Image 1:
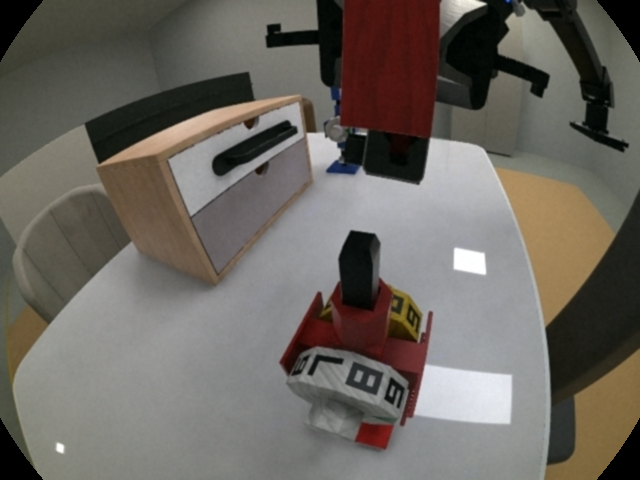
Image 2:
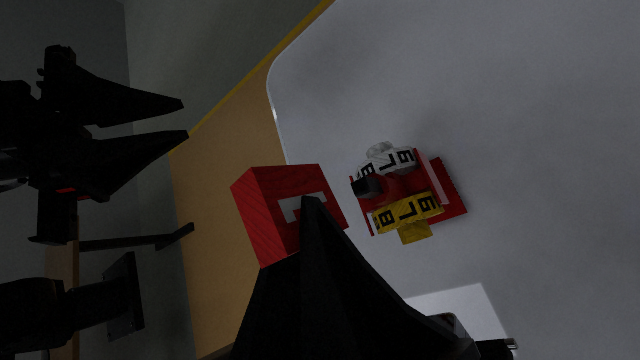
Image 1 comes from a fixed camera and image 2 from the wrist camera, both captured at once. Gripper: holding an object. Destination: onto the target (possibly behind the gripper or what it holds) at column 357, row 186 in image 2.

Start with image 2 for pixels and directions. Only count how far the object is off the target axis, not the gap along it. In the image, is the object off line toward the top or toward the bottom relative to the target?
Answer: Toward the bottom

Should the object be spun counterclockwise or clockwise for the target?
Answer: Clockwise

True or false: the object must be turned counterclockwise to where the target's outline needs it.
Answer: False

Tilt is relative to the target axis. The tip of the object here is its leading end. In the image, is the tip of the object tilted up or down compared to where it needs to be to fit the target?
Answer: up

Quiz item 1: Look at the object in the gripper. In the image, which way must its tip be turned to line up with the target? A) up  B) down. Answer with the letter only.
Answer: B

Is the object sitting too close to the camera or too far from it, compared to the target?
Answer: Too far

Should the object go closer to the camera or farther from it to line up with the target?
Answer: Closer
